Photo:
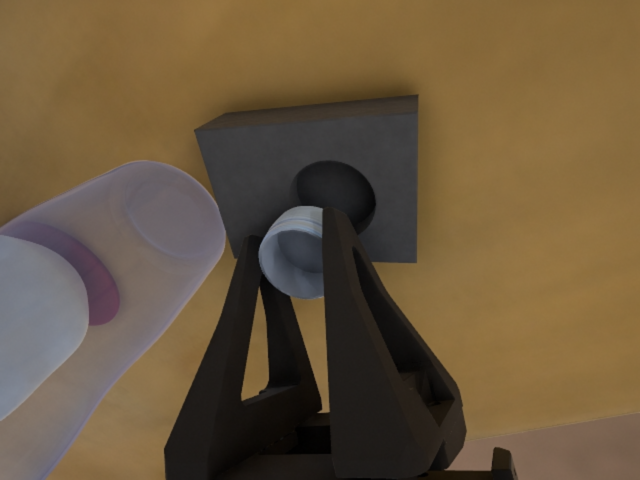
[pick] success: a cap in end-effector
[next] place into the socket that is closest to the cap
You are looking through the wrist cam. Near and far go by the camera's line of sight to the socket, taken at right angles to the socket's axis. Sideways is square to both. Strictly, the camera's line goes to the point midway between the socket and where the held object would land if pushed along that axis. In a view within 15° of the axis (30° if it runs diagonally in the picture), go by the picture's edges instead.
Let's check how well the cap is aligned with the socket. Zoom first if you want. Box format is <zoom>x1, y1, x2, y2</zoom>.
<zoom>220, 90, 470, 340</zoom>
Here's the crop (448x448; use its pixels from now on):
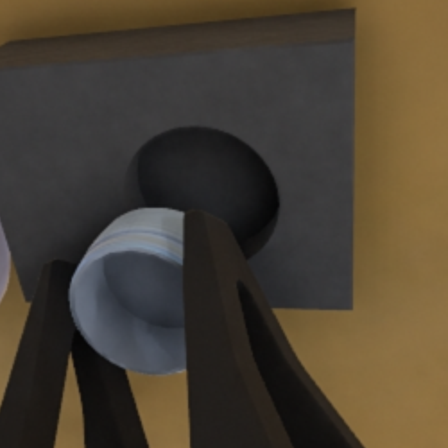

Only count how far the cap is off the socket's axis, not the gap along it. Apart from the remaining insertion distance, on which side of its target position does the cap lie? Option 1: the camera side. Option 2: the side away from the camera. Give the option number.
2

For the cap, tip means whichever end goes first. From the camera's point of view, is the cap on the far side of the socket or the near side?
The far side

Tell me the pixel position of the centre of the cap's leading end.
[165, 270]

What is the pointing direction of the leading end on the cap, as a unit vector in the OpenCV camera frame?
[0.26, -0.48, 0.84]

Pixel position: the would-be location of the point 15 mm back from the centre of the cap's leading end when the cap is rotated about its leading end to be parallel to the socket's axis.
[148, 308]

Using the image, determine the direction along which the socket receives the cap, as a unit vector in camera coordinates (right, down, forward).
[0.23, -0.53, 0.81]

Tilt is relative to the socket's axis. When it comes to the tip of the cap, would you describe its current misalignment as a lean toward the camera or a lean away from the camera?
Away

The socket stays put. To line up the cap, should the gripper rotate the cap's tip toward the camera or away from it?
Rotate the tip 2° toward the camera.

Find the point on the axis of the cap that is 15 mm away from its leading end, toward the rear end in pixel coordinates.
[145, 305]

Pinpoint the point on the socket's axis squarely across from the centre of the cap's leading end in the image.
[196, 208]

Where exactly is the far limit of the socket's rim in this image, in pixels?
[172, 261]

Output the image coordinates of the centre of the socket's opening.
[199, 202]

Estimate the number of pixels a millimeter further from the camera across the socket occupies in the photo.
4.1

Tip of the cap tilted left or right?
Right

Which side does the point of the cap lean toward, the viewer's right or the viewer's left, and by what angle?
The viewer's right, 3°

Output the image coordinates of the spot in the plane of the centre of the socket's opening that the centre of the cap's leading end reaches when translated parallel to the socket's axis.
[168, 264]

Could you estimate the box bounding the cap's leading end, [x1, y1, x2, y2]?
[99, 204, 236, 329]

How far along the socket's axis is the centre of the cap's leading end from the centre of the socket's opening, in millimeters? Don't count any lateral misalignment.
2.7 mm
